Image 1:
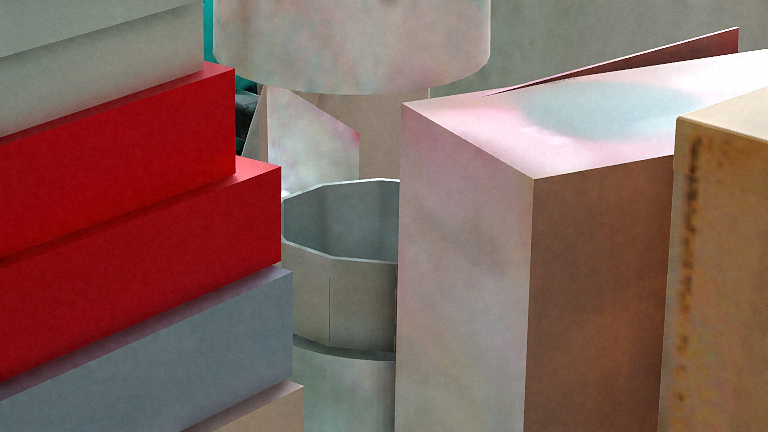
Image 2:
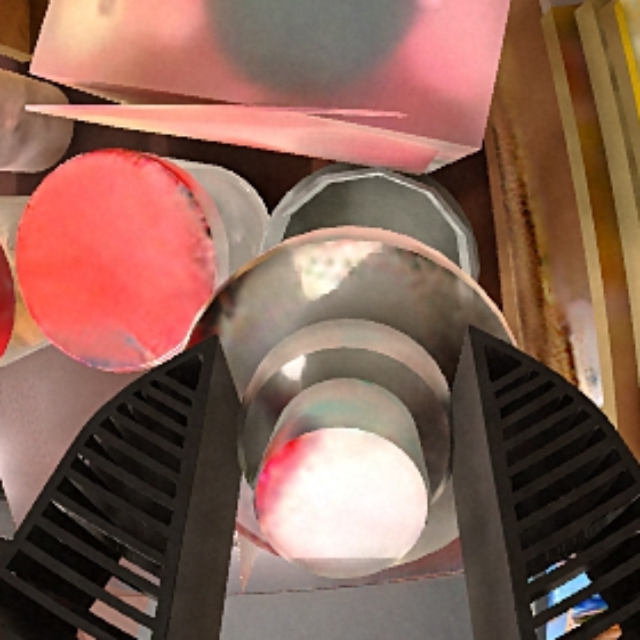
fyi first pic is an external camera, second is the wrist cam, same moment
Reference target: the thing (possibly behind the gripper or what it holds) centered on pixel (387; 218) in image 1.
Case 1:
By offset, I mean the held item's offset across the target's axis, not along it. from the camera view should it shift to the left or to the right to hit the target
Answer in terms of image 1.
to the right
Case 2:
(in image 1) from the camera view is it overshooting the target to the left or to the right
to the left
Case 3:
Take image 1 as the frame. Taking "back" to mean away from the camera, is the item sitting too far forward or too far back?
too far back
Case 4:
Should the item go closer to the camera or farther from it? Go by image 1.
Closer
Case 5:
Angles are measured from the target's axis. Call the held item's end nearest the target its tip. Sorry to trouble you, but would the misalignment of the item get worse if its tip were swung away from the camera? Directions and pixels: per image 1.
Yes
